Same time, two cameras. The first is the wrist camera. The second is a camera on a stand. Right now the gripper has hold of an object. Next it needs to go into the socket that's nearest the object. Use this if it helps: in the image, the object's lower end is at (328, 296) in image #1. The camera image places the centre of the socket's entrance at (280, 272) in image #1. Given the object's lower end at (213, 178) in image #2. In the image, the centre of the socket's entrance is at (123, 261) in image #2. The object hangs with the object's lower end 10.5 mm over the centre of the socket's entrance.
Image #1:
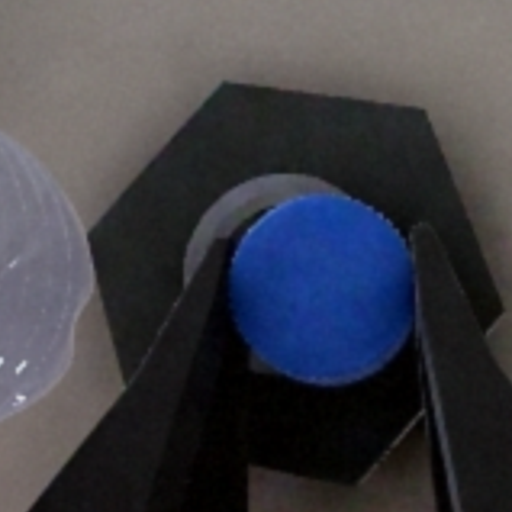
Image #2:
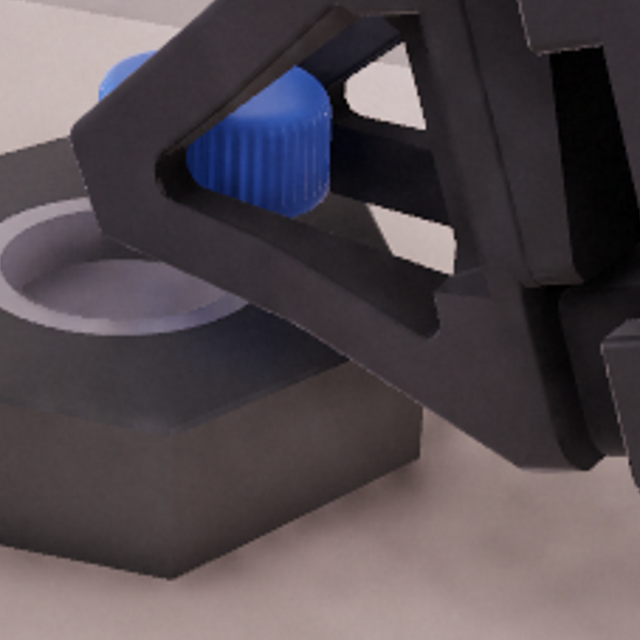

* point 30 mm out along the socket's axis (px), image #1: (237, 236)
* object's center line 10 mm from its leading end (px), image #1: (321, 286)
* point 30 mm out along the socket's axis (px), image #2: (118, 46)
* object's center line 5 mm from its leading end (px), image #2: (215, 142)
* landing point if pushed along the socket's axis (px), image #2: (213, 248)
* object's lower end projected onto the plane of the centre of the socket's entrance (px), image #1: (337, 304)

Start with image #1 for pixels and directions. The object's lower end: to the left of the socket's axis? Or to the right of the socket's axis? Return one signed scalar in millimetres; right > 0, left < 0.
+10.5

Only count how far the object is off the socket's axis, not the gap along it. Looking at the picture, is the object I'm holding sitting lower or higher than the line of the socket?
lower

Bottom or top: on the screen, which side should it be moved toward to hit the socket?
top

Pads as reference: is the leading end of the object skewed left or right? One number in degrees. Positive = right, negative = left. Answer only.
0

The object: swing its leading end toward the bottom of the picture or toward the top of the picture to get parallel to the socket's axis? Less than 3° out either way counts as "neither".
neither

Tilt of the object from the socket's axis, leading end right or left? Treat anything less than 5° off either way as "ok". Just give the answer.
ok

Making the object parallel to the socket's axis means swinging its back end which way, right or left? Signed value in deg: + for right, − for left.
-3

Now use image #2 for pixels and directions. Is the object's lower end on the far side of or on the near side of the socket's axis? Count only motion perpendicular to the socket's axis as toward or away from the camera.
far side

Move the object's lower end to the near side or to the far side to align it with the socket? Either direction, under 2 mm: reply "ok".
near side
